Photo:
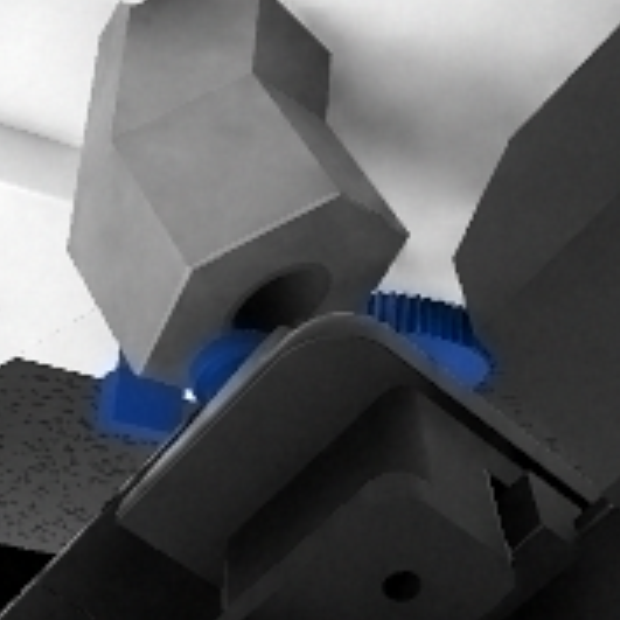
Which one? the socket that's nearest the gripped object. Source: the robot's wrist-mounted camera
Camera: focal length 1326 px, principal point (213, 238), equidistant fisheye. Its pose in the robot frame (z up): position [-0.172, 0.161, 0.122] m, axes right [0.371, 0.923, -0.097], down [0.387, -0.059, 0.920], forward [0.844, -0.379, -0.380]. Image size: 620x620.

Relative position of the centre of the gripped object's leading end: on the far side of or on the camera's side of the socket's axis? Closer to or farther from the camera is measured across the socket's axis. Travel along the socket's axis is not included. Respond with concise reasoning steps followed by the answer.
Leading end at (235, 365), socket at (277, 305)
Gap along the axis ≈ 7.1 mm
Pushed straight in, it lands at (213, 328)
Its miss has a component of 14.8 px towards the camera
Scale that way ≈ 3.17 px/mm
Offset = 14.8 / 3.17 = 4.7 mm
So: camera's side
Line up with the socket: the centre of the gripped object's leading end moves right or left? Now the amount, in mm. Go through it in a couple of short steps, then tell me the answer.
Leading end at (235, 365), socket at (277, 305)
Gap along the axis ≈ 7.1 mm
Pushed straight in, it lands at (213, 328)
Its miss has a component of 66.2 px left
Scale that way ≈ 6.69 px/mm
Offset = 66.2 / 6.69 = 9.9 mm
So: right, 9.9 mm
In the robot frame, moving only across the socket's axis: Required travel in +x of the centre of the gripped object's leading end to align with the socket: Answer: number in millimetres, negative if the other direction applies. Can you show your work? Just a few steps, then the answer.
Move right ≈ 9.9 mm, along [0.12, 0.81, -0.58]
Move away from the camera ≈ 4.7 mm, along [0.99, -0.10, 0.07]
x: 9.9 × 0.12 + 4.7 × 0.99 = 5.8 mm
So: 5.8
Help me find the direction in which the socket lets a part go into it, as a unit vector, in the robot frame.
[0.00, -0.58, -0.81]
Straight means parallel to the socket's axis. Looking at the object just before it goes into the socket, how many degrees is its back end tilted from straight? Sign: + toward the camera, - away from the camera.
+15°
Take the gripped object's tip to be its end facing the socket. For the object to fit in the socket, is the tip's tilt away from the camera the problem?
Yes
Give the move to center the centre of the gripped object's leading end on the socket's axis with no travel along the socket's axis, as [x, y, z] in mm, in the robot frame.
[5.8, 7.6, -5.4]
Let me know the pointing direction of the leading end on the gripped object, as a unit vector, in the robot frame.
[0.28, -0.49, -0.83]
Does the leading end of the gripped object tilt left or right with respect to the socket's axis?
right
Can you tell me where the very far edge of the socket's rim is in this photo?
(288, 325)
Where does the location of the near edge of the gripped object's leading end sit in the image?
(218, 335)
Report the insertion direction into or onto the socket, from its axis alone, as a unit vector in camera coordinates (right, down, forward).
[-0.46, -0.71, 0.53]
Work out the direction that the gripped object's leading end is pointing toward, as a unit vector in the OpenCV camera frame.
[-0.27, -0.63, 0.73]
